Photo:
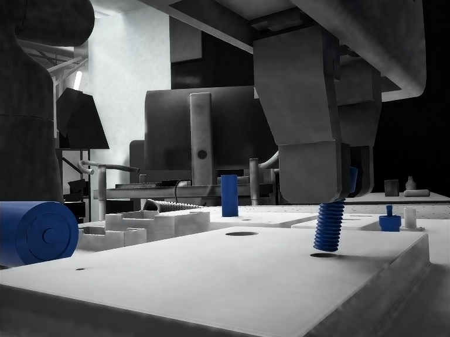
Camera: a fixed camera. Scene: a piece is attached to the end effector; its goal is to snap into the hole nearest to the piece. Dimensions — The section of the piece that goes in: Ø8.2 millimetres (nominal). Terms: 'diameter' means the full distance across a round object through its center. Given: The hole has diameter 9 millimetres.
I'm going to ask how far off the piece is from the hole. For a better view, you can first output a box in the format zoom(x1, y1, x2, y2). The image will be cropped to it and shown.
zoom(270, 180, 370, 280)
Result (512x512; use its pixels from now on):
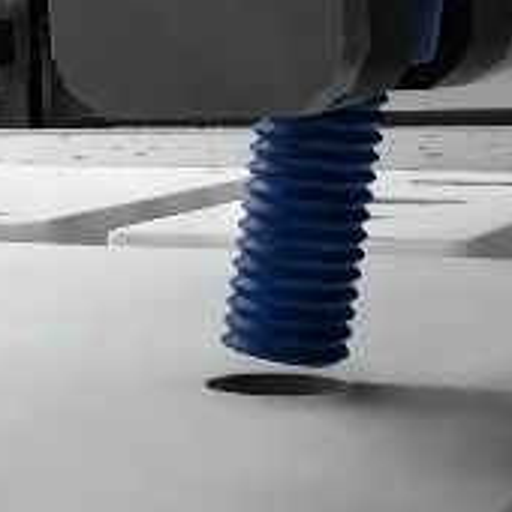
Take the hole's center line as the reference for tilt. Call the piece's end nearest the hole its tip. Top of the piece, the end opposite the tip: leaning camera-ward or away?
Camera-ward
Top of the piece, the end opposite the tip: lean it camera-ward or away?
Away
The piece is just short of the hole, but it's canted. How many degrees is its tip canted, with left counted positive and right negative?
+11°
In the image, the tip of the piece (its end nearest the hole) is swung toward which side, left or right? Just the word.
left
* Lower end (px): (283, 350)
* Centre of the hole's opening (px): (277, 383)
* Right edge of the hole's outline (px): (349, 383)
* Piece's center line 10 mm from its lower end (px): (306, 202)
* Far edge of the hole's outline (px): (277, 371)
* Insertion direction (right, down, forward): [0.03, 1.00, -0.04]
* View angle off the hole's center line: 80°
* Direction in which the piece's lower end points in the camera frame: [-0.13, 0.99, 0.07]
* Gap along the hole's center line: 2.1 mm
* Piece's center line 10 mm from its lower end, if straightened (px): (277, 198)
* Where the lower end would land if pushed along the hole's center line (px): (284, 383)
